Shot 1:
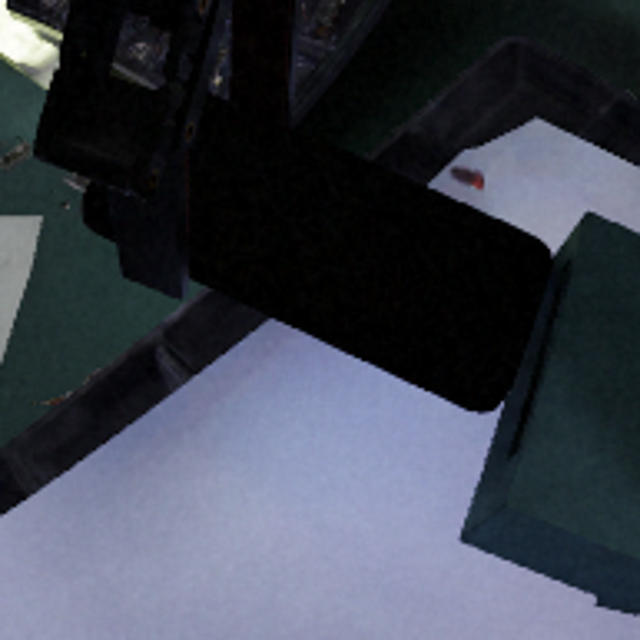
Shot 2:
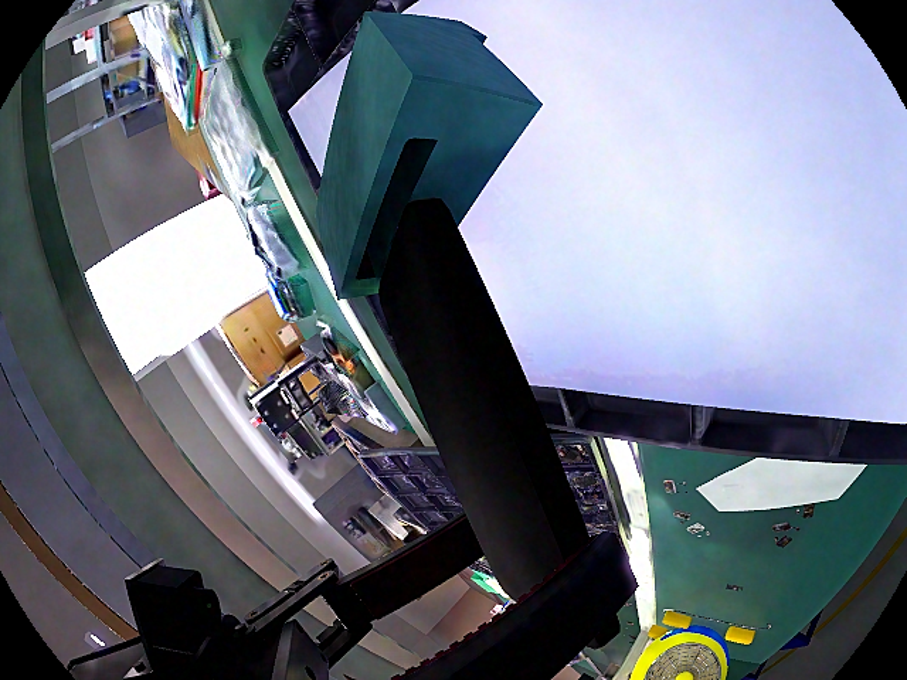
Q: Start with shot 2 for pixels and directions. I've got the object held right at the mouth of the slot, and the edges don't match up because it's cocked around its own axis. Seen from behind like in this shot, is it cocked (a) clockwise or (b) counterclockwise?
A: b
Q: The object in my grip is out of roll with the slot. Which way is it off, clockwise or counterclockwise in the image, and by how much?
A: Counterclockwise, by 7°.
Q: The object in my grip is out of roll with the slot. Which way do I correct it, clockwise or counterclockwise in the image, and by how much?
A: Clockwise, by 7°.
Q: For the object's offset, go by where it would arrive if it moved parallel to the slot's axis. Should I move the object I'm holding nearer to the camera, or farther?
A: I should move it nearer.
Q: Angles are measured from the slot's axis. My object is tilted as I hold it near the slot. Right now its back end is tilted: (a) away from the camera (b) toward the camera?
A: a
